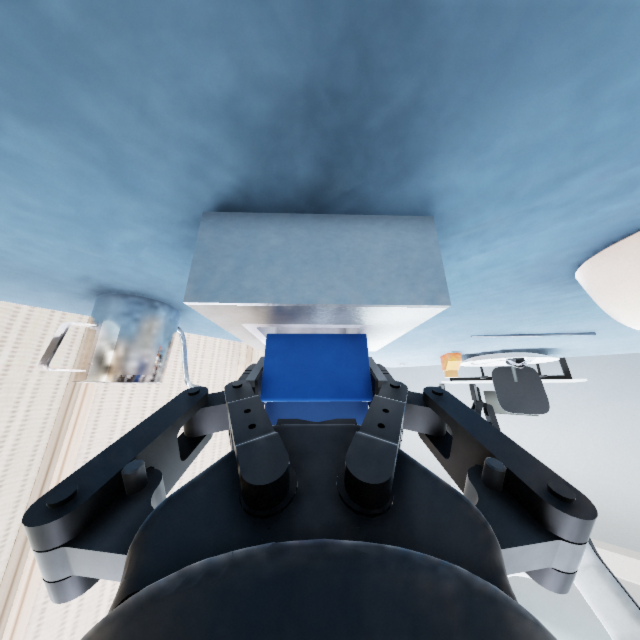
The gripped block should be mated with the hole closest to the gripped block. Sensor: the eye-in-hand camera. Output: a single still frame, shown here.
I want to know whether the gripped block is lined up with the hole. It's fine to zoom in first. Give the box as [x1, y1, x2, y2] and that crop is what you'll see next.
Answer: [240, 230, 460, 450]
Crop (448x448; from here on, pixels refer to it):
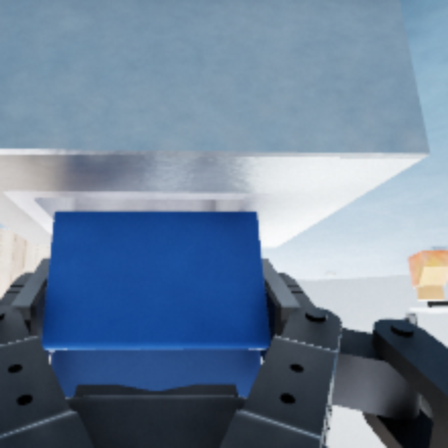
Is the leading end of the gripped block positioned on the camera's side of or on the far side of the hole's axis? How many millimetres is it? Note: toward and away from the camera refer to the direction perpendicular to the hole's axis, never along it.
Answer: Hard to tell from this view: somewhere between 8 mm to the camera's side and 7 mm to the far side. I'd look again from closer, or from another side.
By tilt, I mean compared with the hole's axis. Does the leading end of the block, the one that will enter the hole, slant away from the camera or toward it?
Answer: away
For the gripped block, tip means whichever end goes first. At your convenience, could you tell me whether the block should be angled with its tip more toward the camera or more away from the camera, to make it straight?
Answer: Toward
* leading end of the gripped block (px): [155, 239]
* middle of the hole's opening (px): [142, 222]
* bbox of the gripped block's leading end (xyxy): [52, 210, 259, 259]
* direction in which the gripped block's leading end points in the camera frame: [-0.01, -0.92, 0.40]
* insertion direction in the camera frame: [0.00, -0.95, 0.31]
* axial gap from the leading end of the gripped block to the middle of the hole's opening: 5 mm
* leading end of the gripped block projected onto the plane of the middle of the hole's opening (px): [155, 224]
